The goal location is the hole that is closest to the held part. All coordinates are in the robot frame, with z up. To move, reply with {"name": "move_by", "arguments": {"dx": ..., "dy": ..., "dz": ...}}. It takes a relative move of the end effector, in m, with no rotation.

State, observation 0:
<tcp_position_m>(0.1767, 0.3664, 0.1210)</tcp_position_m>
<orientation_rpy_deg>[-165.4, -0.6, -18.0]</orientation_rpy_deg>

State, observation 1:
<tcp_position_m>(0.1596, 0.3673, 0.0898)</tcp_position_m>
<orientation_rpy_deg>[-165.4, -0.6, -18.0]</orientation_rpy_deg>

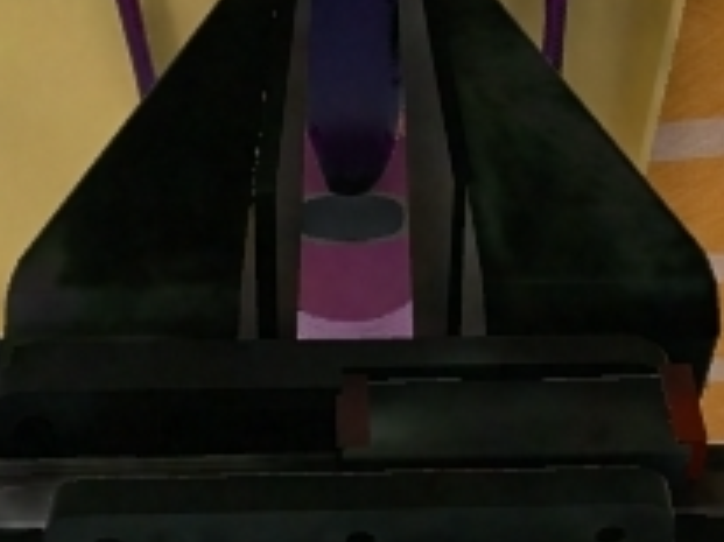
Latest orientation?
[-165.4, -0.6, -18.0]
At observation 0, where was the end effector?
(0.1767, 0.3664, 0.1210)
